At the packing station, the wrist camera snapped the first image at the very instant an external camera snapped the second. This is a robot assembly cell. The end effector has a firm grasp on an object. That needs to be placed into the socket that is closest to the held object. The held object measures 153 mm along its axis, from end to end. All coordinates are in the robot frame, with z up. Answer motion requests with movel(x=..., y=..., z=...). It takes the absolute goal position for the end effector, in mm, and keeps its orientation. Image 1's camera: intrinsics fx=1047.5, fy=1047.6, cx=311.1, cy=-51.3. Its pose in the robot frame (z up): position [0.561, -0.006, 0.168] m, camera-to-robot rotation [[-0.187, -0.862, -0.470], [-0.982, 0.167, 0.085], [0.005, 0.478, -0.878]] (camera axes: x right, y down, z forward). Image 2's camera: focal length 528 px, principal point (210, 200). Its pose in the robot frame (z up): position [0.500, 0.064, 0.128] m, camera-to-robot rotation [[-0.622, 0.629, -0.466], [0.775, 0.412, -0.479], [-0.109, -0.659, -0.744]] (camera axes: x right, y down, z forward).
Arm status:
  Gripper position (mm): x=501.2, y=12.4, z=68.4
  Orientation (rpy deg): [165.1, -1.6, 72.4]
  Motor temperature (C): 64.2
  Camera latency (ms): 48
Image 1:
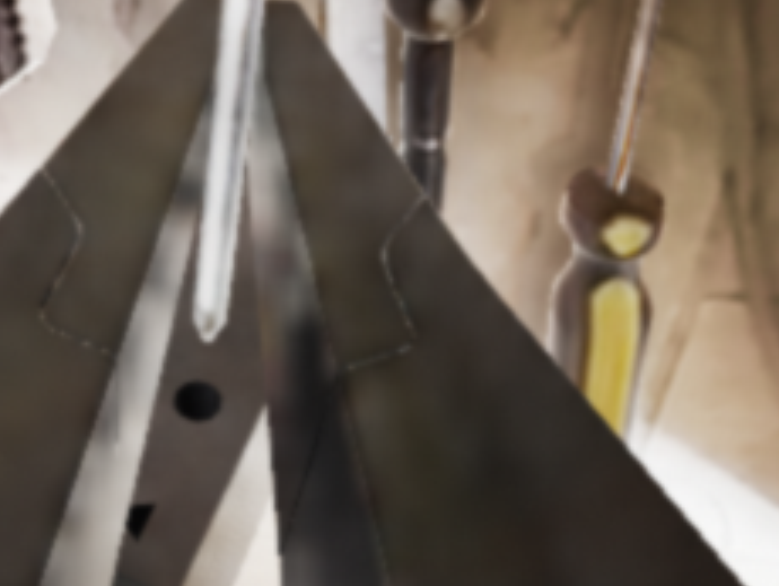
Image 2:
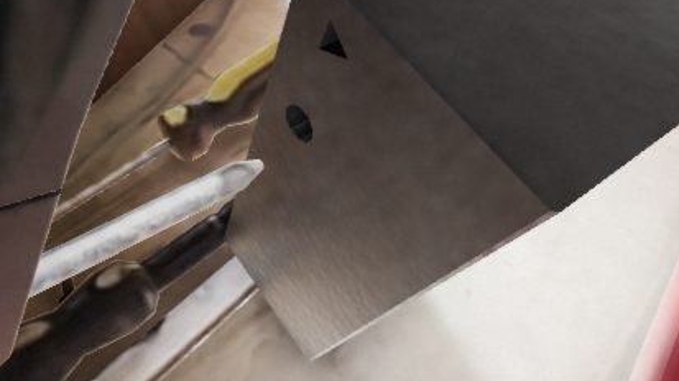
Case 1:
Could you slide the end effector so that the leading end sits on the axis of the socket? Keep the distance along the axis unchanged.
movel(x=501.3, y=12.7, z=72.9)
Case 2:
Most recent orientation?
[165.1, -1.6, 72.4]
